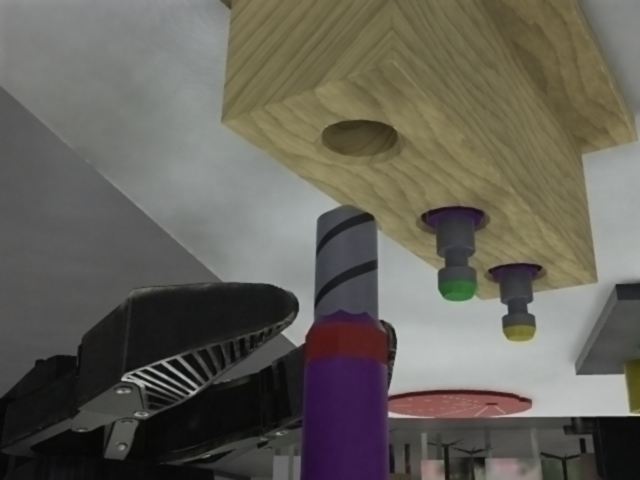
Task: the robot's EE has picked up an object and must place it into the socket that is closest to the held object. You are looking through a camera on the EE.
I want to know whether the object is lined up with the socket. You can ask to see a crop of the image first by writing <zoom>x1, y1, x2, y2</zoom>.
<zoom>70, 70, 460, 460</zoom>
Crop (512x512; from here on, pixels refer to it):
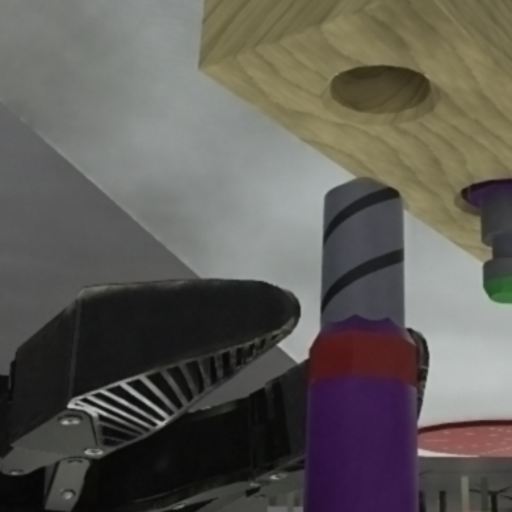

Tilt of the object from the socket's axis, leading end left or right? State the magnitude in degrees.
0°

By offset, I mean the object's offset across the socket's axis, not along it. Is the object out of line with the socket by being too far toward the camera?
Yes

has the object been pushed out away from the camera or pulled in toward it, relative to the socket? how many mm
pulled in toward the camera, 4 mm

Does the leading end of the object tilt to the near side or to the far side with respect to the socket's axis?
far side
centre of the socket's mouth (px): (379, 97)
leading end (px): (363, 183)
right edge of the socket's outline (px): (436, 97)
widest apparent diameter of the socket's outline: 113 px
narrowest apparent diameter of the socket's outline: 56 px
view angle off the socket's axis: 60°
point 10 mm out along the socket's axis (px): (379, 152)
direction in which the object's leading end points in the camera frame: [0.03, -0.90, 0.43]
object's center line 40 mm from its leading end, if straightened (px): (360, 451)
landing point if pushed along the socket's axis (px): (365, 84)
